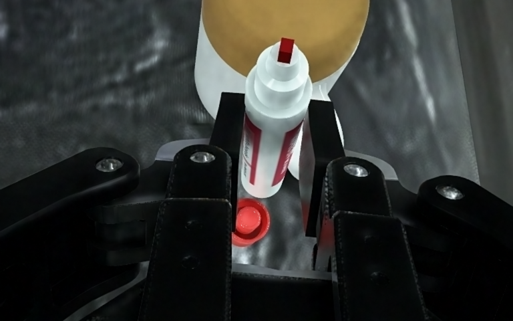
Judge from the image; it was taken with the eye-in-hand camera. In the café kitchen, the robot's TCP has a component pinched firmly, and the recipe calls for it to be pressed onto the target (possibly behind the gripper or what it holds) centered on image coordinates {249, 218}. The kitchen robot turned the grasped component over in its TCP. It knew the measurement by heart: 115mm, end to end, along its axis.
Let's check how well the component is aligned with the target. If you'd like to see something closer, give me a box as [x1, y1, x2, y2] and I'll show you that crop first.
[200, 100, 350, 250]
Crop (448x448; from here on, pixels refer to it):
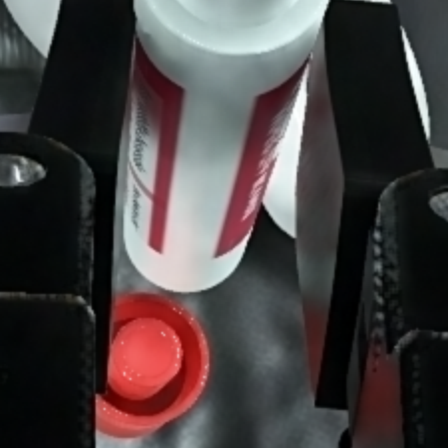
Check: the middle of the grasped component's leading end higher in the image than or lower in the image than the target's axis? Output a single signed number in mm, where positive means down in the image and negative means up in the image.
-15.8
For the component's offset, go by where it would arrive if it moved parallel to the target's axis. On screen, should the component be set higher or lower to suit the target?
lower
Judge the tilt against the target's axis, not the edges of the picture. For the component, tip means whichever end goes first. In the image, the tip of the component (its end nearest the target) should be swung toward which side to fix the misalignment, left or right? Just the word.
left
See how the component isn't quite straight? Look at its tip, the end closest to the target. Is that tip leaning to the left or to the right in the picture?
Right
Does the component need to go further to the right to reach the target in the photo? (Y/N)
N
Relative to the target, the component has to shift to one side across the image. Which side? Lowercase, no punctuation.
left
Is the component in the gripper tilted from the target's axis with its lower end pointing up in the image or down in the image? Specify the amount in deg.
0°
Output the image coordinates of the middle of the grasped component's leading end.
(185, 233)
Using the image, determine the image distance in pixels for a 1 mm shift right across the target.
7.2
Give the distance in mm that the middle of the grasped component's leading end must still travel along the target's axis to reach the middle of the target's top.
Can't tell exactly from nearly end-on: roughly 0 to 22 mm. A look from the side would help.
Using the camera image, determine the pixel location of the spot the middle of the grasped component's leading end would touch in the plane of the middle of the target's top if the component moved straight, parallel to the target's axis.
(180, 240)
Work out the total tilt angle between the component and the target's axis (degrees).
6
